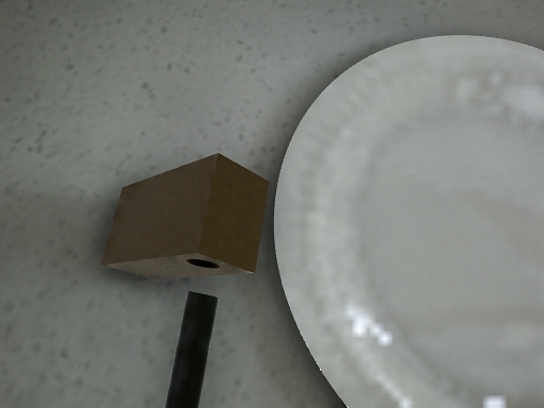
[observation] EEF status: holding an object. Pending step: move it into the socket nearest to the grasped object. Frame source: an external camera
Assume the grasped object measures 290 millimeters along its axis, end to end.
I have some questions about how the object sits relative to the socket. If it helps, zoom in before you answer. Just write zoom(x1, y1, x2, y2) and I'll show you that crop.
zoom(110, 228, 290, 408)
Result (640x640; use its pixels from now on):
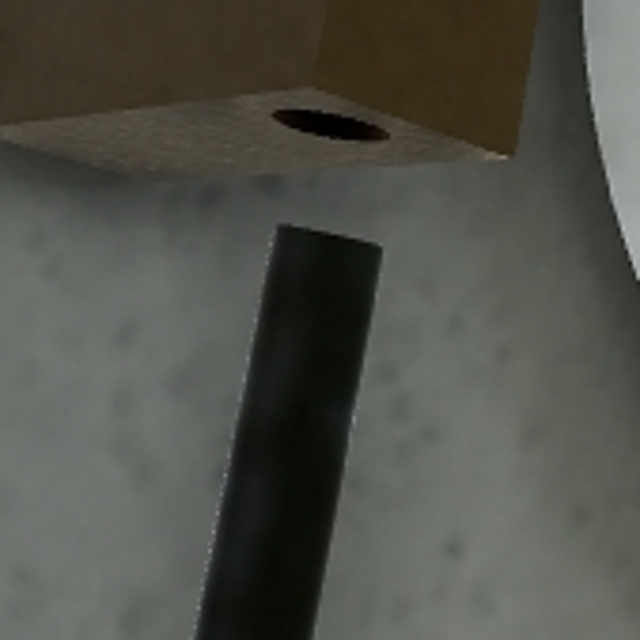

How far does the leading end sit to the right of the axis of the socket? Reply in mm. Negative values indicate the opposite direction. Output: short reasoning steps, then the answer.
Leading end at (331, 231), socket at (331, 126)
Gap along the axis ≈ 9.5 mm
Pushed straight in, it lands at (351, 127)
Its miss has a component of 20.4 px right
Scale that way ≈ 11.05 px/mm
Offset = 20.4 / 11.05 = 1.8 mm
Answer: +1.8

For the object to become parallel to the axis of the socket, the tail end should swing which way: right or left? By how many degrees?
0°

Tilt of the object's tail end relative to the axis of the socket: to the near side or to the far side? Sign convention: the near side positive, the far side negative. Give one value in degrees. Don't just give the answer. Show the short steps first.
If it were straight, the object would be seen about 82° from end-on
It's seen about 90° from end-on
Its tail end leans 90 - 82 = 8° to the far side, so its leading end points to the near side
Answer: -8

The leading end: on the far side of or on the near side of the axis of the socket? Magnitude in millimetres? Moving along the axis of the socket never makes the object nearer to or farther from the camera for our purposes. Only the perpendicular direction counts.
Near side, 1.2 mm
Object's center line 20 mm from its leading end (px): (283, 466)
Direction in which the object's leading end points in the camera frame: [0.17, -0.96, 0.23]
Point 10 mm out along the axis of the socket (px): (309, 235)
